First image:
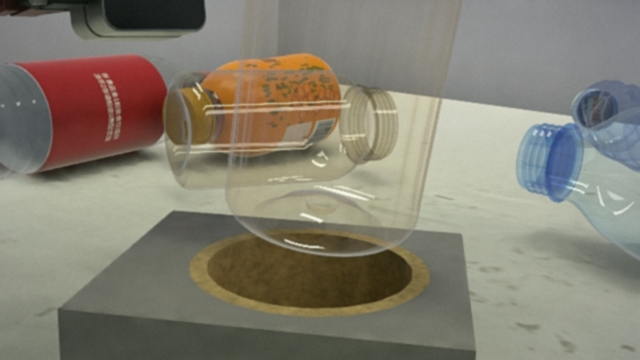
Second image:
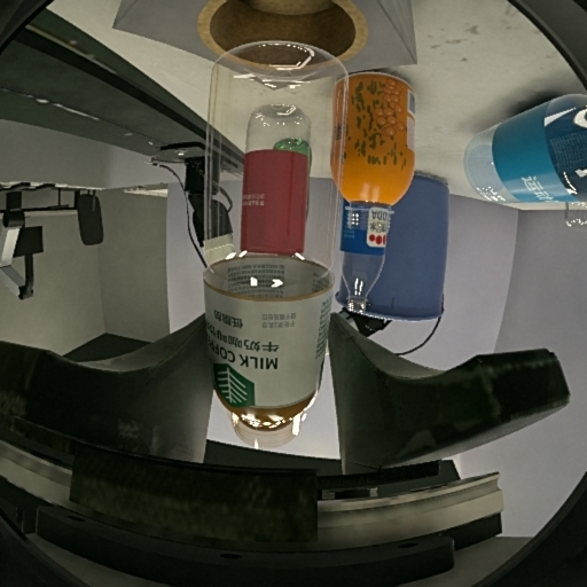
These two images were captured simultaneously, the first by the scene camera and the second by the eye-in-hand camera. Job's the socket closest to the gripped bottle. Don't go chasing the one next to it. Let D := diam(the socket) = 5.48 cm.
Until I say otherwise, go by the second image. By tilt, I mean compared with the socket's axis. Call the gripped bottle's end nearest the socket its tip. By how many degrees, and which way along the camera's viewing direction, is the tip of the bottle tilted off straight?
9° toward the camera

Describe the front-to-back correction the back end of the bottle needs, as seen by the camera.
Leaning toward the camera

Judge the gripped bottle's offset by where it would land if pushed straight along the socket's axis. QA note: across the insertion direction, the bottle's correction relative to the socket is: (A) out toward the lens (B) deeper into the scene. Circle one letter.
A

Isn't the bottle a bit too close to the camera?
No
